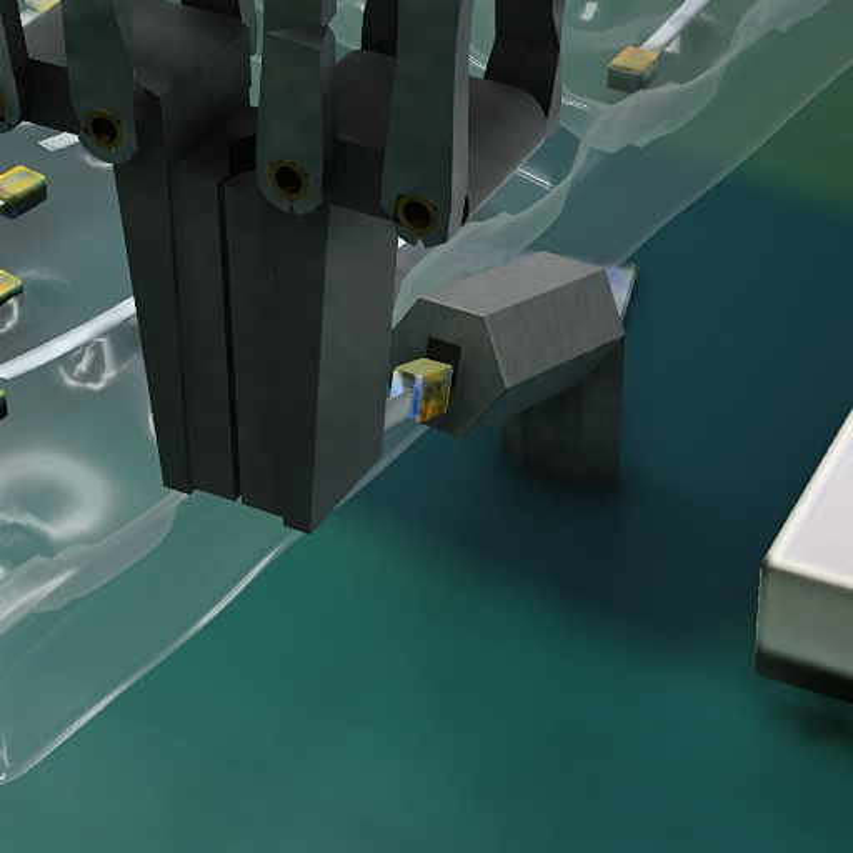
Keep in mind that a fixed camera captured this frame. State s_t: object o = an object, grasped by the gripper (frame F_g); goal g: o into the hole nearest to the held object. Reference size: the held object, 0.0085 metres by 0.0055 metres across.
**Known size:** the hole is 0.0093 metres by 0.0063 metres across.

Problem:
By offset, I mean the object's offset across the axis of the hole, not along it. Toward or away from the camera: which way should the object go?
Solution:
Toward the camera

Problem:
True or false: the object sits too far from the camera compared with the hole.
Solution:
True

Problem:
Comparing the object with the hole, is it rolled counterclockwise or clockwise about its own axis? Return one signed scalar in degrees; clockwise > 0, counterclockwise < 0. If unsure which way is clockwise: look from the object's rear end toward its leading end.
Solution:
-2

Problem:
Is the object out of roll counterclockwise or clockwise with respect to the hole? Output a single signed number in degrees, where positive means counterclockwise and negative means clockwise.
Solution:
2

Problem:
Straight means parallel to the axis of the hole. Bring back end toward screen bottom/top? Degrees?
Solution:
Toward screen bottom, 2°

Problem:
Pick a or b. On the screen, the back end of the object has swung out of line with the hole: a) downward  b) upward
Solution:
b

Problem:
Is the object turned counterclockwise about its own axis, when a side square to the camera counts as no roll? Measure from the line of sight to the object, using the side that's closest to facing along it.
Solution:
no
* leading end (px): (436, 384)
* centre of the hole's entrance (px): (440, 367)
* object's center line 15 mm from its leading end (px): (395, 399)
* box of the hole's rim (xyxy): [419, 336, 461, 398]
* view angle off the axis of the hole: 29 deg
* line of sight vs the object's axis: 28 deg
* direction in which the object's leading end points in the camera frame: [0.44, -0.17, 0.88]
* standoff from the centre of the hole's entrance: 2 mm
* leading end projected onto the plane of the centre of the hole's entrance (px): (441, 382)
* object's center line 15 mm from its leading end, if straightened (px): (395, 402)
